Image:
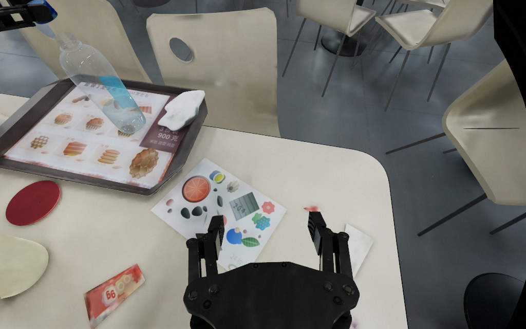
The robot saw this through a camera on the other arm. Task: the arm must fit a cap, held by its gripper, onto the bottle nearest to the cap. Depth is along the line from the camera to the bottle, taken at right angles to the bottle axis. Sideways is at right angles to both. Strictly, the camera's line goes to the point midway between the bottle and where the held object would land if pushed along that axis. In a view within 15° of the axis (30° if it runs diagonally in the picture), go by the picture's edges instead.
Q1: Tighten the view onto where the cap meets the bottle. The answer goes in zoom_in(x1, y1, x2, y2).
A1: zoom_in(0, 0, 100, 100)
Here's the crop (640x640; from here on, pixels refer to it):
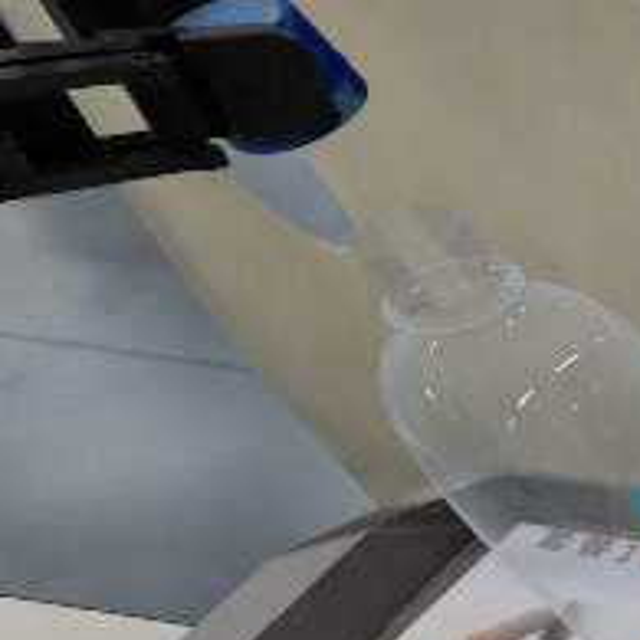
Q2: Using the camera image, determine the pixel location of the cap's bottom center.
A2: (299, 114)
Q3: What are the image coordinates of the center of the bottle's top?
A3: (403, 229)
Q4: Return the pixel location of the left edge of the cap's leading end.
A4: (231, 147)
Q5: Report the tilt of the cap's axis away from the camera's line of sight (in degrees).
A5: 72
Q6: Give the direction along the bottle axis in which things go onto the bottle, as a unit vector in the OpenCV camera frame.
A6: [-0.01, 0.51, 0.86]
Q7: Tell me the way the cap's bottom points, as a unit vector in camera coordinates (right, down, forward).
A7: [0.08, 0.43, 0.90]
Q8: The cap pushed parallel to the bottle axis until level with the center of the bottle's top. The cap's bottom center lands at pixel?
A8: (385, 221)
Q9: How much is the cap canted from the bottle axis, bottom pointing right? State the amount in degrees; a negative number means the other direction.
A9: +7
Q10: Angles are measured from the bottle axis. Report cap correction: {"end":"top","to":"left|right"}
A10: {"end":"top","to":"right"}
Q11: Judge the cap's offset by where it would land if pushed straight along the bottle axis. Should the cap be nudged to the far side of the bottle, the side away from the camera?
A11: No
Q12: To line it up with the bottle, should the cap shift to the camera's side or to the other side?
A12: the camera's side
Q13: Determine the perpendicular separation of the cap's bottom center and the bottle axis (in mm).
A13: 6.8
